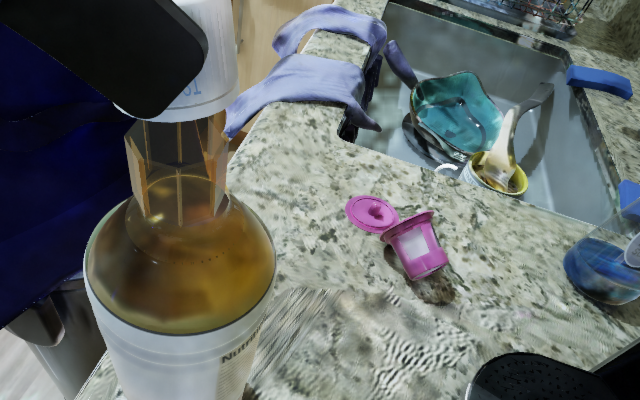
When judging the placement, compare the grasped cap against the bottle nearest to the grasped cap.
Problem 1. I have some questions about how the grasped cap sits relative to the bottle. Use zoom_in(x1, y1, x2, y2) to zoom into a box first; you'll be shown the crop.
zoom_in(80, 30, 270, 220)
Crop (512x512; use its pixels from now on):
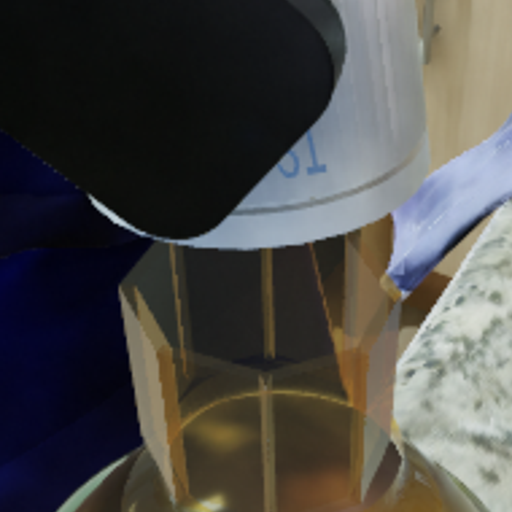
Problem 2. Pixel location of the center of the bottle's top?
(265, 289)
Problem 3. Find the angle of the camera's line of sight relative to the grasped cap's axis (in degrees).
64
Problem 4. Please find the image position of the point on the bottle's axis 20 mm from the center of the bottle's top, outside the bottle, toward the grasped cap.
(259, 112)
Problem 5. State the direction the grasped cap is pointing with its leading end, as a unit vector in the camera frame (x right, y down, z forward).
[-0.04, 0.75, 0.66]
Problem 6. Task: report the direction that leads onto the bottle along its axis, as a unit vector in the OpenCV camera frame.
[-0.21, 0.67, 0.71]
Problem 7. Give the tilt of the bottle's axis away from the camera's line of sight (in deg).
50
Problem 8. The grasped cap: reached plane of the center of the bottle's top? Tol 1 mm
No
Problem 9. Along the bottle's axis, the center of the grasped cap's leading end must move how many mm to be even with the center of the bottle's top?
13 mm
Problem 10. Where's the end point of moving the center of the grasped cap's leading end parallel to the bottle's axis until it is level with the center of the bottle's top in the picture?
(266, 274)
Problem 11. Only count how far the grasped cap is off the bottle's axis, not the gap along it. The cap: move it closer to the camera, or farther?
Closer
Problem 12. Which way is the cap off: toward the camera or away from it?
Away from the camera, 2 mm.
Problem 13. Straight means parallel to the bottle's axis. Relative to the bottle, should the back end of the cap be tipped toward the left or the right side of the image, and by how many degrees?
Toward the right side, 8 degrees
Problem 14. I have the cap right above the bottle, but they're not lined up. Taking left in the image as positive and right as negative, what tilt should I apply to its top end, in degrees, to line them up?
-8°
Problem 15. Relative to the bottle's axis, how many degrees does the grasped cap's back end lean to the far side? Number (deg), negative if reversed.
8
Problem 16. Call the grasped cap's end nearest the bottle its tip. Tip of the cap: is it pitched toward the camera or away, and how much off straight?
Toward, 8°
